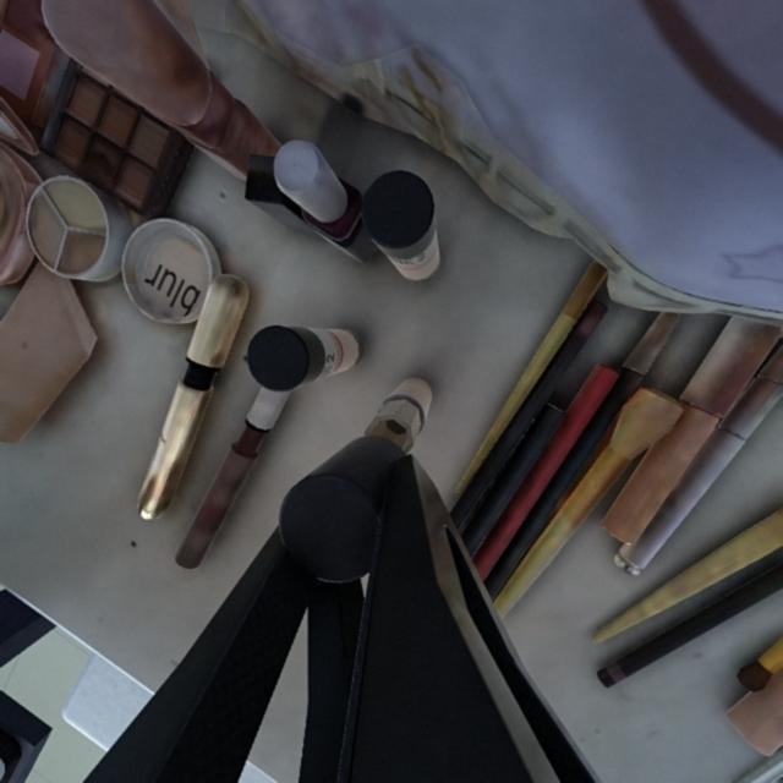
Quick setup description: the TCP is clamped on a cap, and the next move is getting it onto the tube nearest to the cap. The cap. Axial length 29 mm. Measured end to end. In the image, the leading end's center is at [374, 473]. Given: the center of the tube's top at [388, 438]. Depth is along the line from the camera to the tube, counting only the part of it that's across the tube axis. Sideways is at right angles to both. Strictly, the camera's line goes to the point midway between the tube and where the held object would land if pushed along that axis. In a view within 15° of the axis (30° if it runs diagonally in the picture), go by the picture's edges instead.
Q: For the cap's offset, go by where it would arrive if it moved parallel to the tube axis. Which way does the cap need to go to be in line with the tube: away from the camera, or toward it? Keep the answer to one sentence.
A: It needs to go toward the camera.

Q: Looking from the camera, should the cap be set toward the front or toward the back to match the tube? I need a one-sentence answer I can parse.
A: It should be set toward the front.

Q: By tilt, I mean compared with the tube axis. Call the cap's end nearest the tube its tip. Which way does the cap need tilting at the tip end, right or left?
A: Left

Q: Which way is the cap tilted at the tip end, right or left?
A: Right
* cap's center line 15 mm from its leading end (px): [355, 497]
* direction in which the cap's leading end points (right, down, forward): [0.20, -0.11, 0.97]
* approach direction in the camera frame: [0.15, -0.15, 0.98]
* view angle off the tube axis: 18°
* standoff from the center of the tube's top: 17.1 mm
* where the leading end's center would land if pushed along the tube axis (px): [386, 451]
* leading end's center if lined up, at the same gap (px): [376, 458]
